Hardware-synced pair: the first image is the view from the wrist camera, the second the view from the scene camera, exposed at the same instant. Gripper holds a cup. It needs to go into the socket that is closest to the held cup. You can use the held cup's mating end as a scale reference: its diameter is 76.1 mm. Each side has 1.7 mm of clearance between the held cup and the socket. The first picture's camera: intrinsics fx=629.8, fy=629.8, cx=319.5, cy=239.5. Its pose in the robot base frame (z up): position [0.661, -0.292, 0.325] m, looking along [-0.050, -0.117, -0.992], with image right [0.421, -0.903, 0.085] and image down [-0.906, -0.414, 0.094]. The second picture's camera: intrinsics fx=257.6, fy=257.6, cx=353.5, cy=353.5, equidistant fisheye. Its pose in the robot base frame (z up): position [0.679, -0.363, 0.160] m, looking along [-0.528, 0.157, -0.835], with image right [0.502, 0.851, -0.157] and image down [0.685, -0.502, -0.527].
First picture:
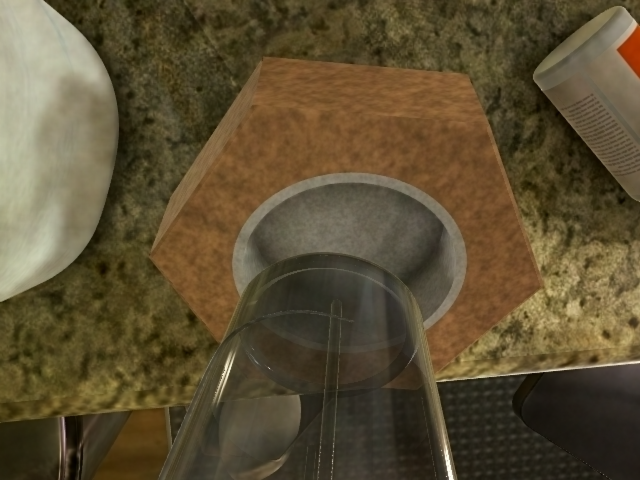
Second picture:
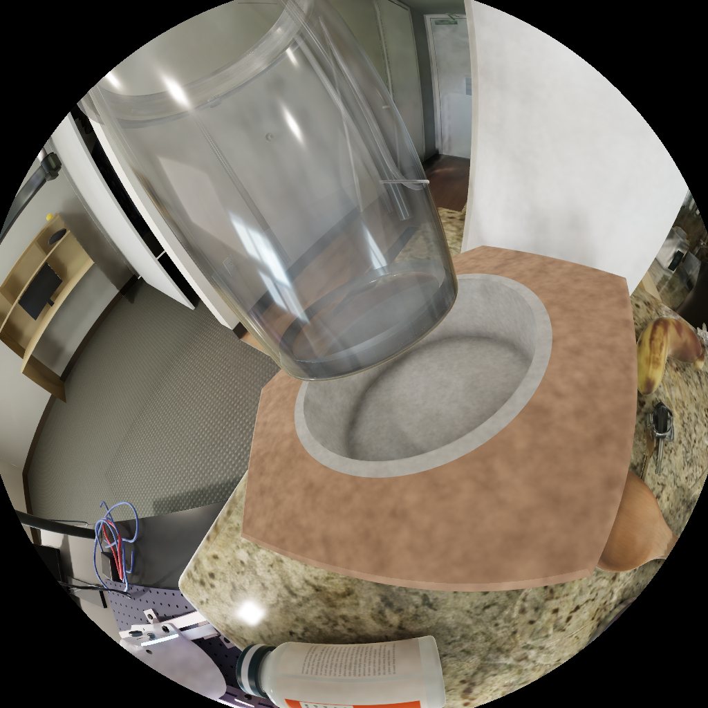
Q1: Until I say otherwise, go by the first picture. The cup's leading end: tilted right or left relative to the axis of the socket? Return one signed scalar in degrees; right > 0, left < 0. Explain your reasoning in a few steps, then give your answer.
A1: Leading end at [328, 323]
50 mm back along its center line: [319, 428]
If it were straight, that would be at [328, 433]
The difference has a component of 9.0 px left
At about 3.1 px/mm, that's 9.0 / 3.1 = 2.9 mm
Its tail end leans asin(2.9 / 50) = 3° that way, so its leading end points right
Answer: 3
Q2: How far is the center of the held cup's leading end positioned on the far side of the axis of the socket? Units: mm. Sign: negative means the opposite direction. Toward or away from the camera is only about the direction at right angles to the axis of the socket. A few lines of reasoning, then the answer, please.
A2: The first picture: leading end at [328, 323], socket at [348, 272]
The second picture: leading end at [366, 318], socket at [406, 344]
Let g be the gap along the axis, d the offset away from the first picture's camera, and s the offset to the right in the first picture
s ≈ -8.0 mm
In the first picture it looks 19.3 mm out along the axis: 0.65 g + 0.76 d + 0.02 s = 19.3
In the second picture it looks -8.2 mm across the axis (right is positive): -0.7 d - 0.72 s = -8.2
Solving: g = 6.6 mm, d = 19.9 mm
Answer: 19.9
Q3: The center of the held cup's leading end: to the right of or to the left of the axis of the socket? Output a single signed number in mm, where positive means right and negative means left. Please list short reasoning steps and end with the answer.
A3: Leading end at [328, 323], socket at [348, 272]
Gap along the axis ≈ 6.5 mm
Pushed straight in, it lands at [328, 311]
Its miss has a component of 20.8 px left
Scale that way ≈ 2.6 px/mm
Offset = 20.8 / 2.6 = 8.0 mm
Answer: -8.0
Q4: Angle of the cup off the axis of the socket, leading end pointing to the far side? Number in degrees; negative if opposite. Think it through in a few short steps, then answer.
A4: Leading end at [328, 323]
50 mm back along its center line: [319, 428]
If it were straight, that would be at [328, 433]
The difference has a component of 4.8 px to the near side
At about 1.9 px/mm, that's 4.8 / 1.9 = 2.5 mm
Its tail end leans asin(2.5 / 50) = 3° that way, so its leading end points to the far side
Answer: 3
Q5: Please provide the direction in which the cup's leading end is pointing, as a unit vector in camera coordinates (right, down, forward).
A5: [0.07, -0.56, 0.82]
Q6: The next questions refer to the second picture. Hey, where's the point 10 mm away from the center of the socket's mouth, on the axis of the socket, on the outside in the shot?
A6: [392, 319]
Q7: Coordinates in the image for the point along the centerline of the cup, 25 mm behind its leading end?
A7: [334, 259]
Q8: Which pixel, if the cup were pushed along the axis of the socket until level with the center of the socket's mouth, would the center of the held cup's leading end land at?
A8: [374, 331]
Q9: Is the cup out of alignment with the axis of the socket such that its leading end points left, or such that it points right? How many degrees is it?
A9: 4° left
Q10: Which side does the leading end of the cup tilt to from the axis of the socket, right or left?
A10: Left
